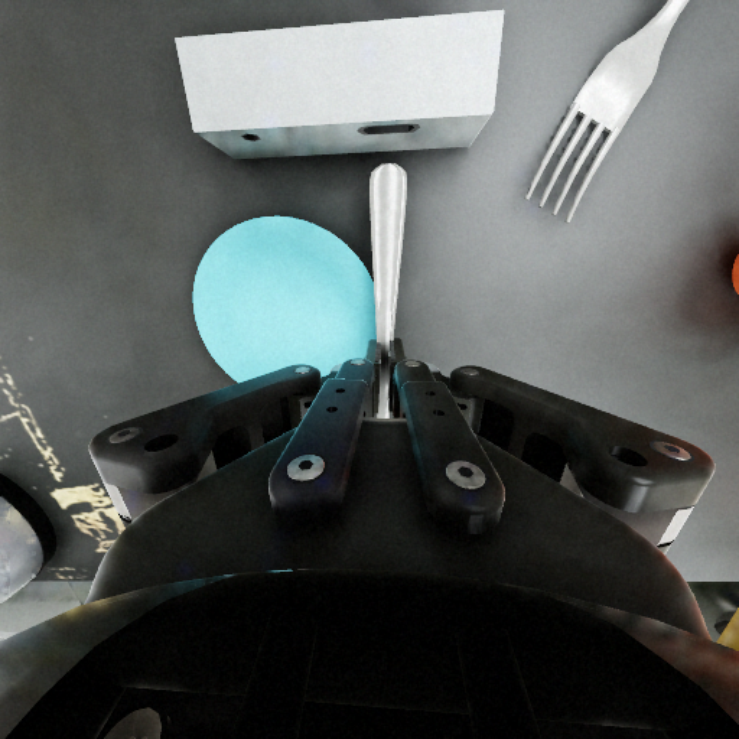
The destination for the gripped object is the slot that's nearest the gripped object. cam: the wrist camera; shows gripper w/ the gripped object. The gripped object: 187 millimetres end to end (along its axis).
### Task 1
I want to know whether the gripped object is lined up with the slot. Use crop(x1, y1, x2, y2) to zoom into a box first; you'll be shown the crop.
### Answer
crop(240, 30, 500, 290)
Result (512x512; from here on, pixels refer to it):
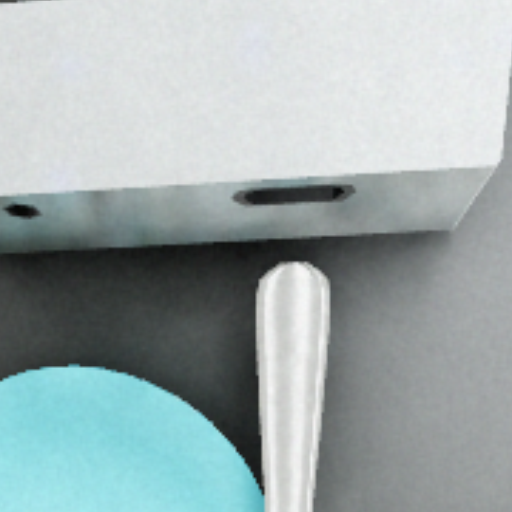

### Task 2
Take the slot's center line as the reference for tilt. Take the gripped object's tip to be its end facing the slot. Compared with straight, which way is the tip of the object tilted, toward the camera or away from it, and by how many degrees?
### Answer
Away from the camera, 5°

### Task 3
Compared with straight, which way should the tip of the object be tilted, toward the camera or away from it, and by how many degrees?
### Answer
Toward the camera, 5°
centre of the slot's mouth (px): (293, 195)
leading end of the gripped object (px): (293, 264)
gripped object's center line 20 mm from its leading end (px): (291, 368)
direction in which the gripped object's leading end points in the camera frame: [0.00, -0.96, -0.27]
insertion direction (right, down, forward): [-0.02, -0.94, -0.35]
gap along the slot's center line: 10.6 mm
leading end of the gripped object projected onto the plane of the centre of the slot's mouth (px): (293, 202)
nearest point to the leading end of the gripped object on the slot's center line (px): (293, 258)
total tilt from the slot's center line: 5°
